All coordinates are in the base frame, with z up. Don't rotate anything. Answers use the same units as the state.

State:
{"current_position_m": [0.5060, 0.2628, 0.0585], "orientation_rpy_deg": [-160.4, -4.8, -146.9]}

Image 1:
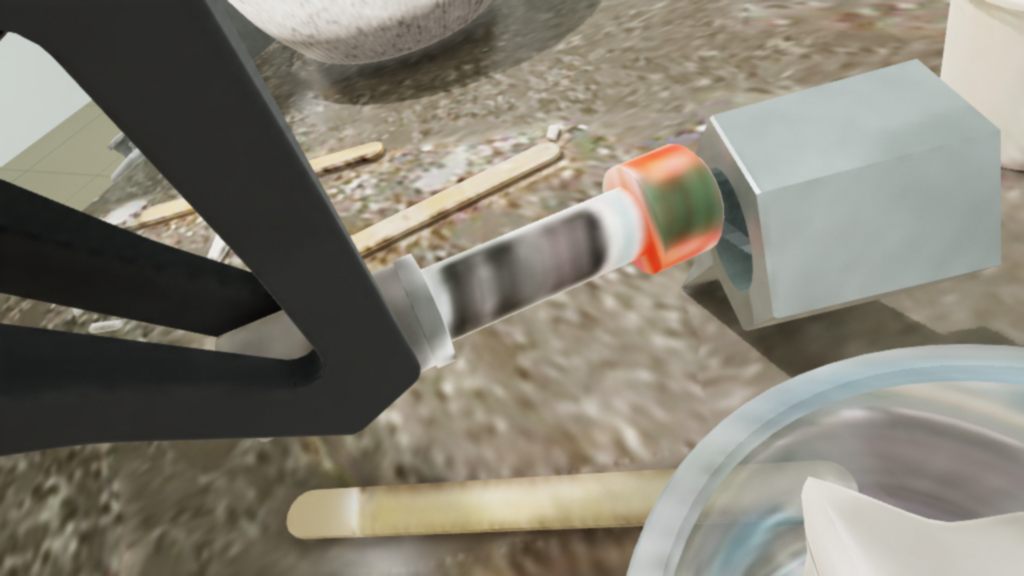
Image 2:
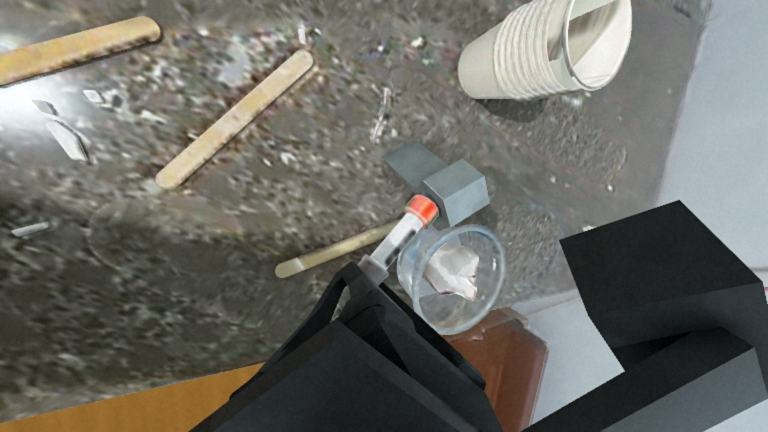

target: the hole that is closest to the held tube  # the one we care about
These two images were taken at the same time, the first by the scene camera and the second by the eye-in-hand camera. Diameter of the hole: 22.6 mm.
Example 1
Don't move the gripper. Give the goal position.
[0.5060, 0.2628, 0.0585]

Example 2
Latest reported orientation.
[-160.4, -4.8, -146.9]
